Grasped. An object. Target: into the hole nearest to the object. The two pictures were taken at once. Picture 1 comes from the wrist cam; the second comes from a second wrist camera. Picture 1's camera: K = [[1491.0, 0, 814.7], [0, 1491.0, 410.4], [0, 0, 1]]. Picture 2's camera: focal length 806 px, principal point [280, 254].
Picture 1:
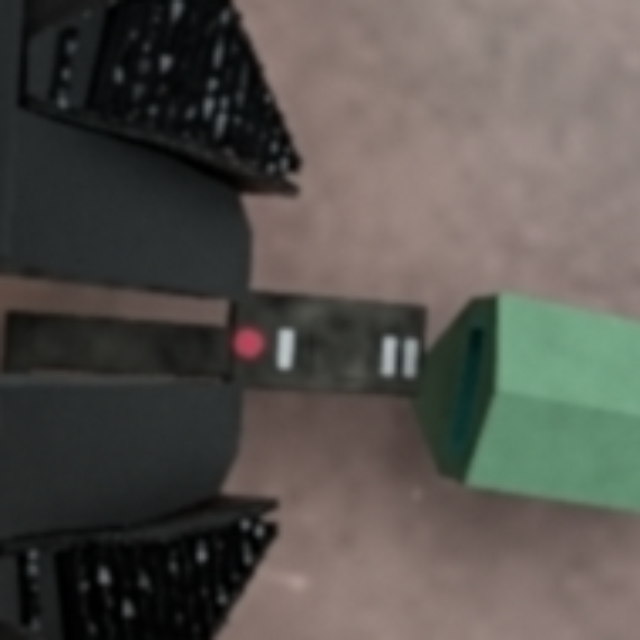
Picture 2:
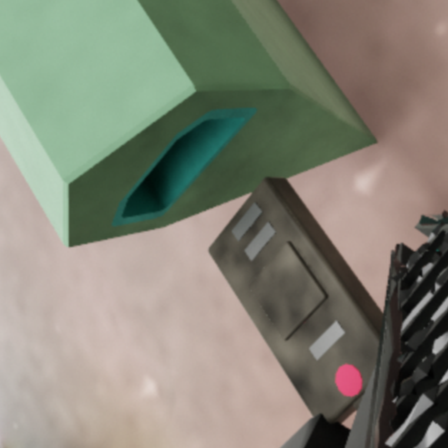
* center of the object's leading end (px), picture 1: [420, 351]
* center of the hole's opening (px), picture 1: [468, 386]
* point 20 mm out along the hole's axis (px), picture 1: [316, 359]
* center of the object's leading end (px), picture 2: [244, 213]
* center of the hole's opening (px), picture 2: [177, 169]
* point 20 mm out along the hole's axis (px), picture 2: [278, 327]
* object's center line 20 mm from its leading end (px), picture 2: [336, 349]
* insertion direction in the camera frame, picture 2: [-0.54, -0.82, 0.22]
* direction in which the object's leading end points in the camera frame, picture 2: [-0.52, -0.76, 0.39]
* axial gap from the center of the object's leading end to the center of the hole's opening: 4.7 mm
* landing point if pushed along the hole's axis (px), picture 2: [223, 181]
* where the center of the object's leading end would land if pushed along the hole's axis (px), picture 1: [453, 357]
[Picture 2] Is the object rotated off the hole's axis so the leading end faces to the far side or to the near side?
far side
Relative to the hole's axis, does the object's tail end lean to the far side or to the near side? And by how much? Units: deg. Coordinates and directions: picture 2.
near side, 10.6 degrees
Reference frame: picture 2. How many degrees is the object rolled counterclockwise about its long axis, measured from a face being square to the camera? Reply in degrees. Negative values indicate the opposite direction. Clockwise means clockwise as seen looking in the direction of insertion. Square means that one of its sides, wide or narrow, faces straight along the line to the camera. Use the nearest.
34.2
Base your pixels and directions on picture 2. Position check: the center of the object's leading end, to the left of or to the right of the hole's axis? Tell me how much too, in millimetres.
right, 3.7 mm
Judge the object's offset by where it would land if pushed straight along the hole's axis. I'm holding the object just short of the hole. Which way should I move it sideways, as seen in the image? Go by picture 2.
Left.
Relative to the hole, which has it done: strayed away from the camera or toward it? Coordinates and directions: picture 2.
away
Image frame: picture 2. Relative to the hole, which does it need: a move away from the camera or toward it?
toward
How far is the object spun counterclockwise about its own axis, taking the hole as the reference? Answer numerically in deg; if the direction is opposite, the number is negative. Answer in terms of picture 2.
-2.0
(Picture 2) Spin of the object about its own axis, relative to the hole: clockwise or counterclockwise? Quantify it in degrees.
clockwise, 2.0 degrees
